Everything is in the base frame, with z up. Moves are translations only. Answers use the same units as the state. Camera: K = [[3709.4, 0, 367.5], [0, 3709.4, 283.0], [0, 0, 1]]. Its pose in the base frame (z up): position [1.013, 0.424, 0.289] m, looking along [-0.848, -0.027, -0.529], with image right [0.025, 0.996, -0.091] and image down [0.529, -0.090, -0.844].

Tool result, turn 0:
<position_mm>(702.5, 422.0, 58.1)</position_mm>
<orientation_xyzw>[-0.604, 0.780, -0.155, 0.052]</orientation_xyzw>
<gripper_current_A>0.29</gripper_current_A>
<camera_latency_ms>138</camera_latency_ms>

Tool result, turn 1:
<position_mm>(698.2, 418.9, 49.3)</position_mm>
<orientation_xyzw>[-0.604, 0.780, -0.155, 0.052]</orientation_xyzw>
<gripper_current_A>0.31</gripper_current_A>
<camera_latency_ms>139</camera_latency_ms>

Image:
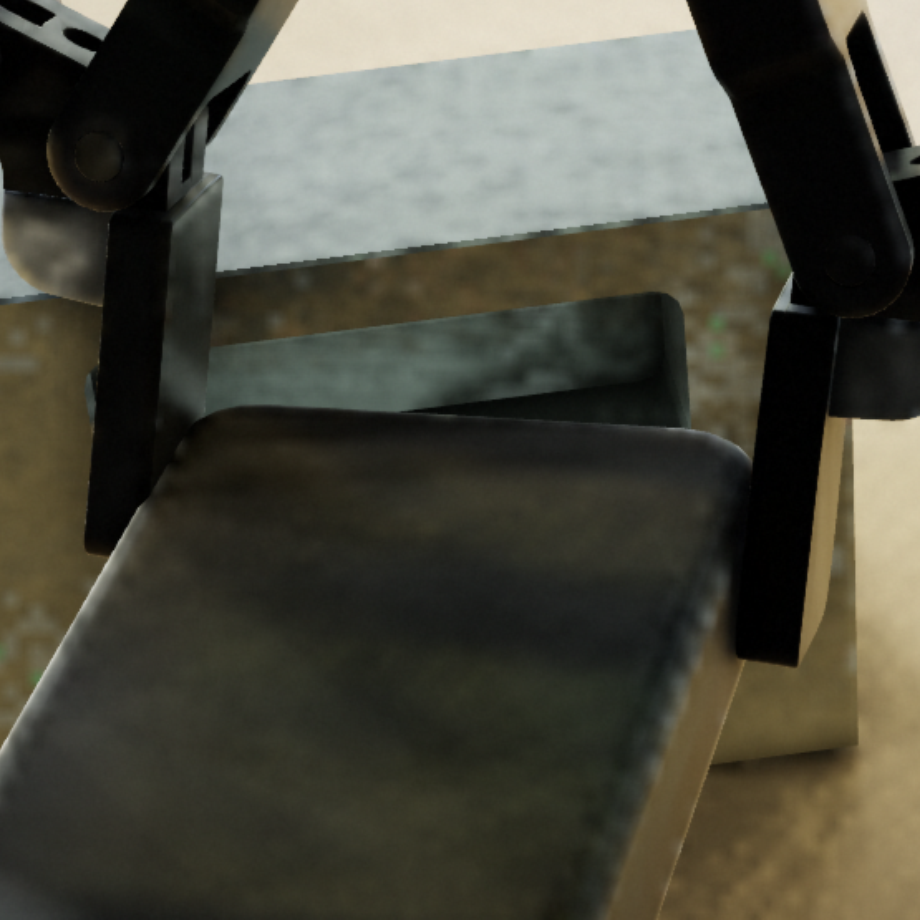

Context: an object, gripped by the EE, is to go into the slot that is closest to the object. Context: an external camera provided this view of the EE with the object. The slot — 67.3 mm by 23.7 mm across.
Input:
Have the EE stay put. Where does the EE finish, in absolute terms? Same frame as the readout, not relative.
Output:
(698.2, 418.9, 49.3)
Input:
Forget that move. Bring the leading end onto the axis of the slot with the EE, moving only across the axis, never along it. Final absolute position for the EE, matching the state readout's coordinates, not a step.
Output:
(698.9, 410.3, 50.2)
